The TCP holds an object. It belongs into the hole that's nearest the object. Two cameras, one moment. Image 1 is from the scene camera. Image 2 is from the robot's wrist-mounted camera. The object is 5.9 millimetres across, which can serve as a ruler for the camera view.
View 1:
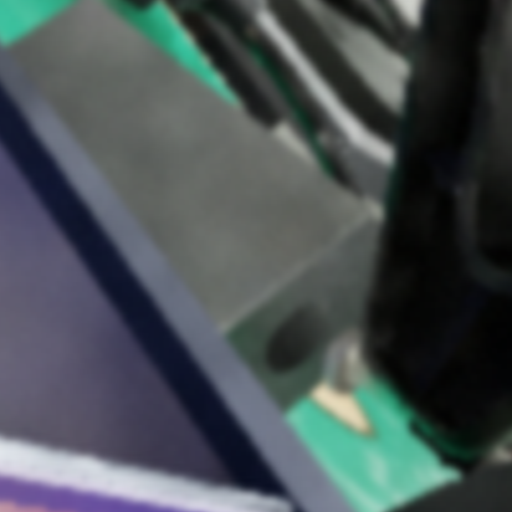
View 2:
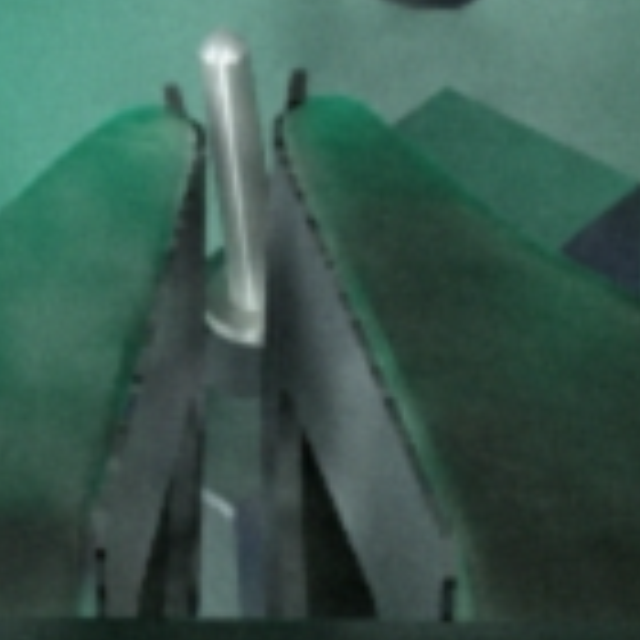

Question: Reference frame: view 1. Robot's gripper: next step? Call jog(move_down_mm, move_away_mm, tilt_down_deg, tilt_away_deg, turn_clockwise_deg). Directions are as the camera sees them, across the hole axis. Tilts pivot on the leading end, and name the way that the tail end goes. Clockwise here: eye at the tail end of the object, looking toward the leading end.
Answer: jog(1.3, 1.0, 2, -3, 0)
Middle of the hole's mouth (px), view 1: [298, 337]
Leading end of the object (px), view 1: [337, 348]
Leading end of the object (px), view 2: [262, 323]
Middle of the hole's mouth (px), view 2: [256, 357]
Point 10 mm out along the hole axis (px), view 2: [247, 215]
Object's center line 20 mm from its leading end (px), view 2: [220, 28]
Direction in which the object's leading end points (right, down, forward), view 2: [0.11, 0.84, 0.53]
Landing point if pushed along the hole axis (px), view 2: [265, 375]
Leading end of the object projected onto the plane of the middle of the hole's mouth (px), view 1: [303, 321]

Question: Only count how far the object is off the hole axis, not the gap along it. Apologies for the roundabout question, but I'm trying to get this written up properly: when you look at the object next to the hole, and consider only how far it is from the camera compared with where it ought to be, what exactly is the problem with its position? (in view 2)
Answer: It's too close to the camera
